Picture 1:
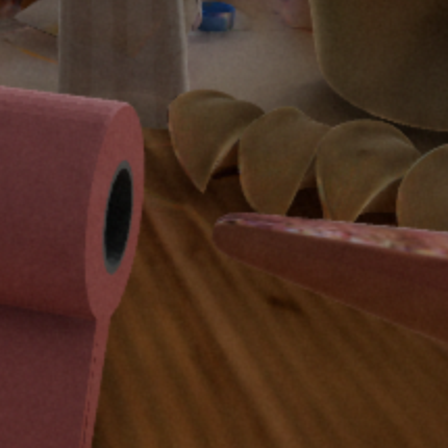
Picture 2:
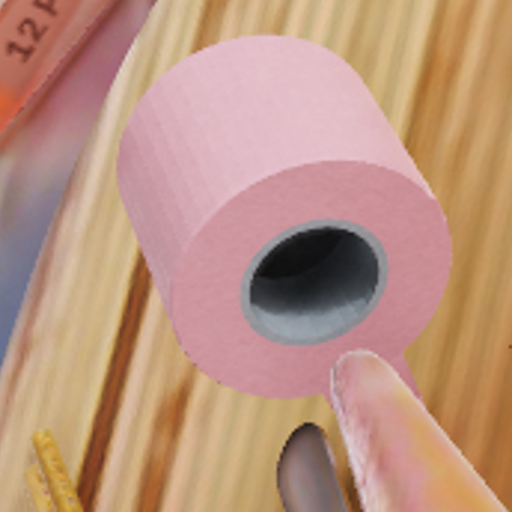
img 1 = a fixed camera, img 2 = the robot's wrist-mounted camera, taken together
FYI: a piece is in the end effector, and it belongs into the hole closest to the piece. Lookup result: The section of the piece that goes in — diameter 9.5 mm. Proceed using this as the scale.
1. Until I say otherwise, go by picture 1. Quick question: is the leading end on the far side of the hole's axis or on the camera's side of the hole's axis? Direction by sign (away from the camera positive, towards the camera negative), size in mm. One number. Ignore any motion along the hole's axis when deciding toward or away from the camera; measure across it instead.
-0.3
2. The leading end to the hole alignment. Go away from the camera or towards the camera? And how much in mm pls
away, 0.3 mm
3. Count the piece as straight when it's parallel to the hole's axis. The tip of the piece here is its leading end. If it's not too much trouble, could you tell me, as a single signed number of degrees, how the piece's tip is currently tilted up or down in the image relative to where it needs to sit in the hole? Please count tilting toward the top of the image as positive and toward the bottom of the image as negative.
+5°
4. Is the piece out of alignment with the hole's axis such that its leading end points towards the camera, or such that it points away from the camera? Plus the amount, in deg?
0°
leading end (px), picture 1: [213, 230]
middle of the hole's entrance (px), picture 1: [119, 219]
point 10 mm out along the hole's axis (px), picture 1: [181, 228]
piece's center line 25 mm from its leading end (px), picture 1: [376, 269]
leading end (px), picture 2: [350, 361]
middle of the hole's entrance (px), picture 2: [314, 283]
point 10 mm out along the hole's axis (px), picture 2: [341, 335]
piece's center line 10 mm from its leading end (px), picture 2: [382, 424]
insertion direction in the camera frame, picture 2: [-0.33, -0.57, 0.75]
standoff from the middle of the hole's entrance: 15.1 mm
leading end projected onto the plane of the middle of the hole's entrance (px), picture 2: [310, 281]
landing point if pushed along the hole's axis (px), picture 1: [119, 215]
